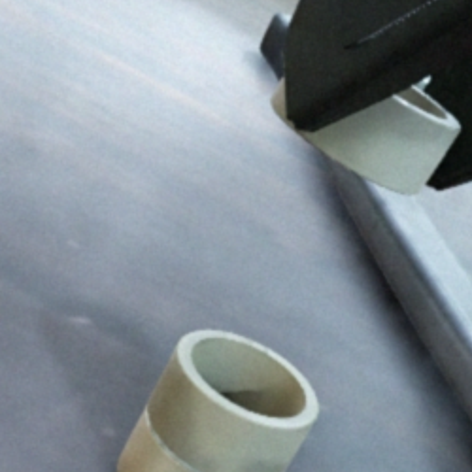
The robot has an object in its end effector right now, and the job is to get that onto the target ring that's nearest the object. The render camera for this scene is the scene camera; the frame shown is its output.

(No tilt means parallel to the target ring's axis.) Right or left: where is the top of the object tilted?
right
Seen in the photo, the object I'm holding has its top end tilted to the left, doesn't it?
No
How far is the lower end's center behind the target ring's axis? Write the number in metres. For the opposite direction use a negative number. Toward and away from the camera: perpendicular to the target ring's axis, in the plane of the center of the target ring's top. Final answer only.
-0.003
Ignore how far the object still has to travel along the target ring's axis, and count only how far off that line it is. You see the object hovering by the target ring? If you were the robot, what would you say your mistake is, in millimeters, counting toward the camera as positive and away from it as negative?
+3 mm
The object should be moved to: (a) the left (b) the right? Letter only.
b
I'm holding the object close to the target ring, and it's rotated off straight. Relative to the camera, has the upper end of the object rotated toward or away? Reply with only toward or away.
away
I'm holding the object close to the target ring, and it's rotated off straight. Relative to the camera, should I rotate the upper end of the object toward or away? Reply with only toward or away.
toward
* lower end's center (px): (344,146)
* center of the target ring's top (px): (249,376)
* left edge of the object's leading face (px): (269,99)
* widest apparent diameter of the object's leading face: 176 px
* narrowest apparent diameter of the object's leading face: 33 px
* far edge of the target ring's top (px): (265,345)
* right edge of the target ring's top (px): (318,414)
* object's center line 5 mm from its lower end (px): (366,111)
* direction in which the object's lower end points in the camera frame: [-0.52, 0.80, 0.29]
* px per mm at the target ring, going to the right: 7.4
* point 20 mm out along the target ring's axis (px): (317,254)
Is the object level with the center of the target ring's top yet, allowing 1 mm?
no
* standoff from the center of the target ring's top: 0.035 m
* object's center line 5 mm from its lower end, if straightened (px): (364,110)
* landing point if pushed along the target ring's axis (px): (222,372)
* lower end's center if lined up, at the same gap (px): (372,155)
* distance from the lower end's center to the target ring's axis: 0.004 m
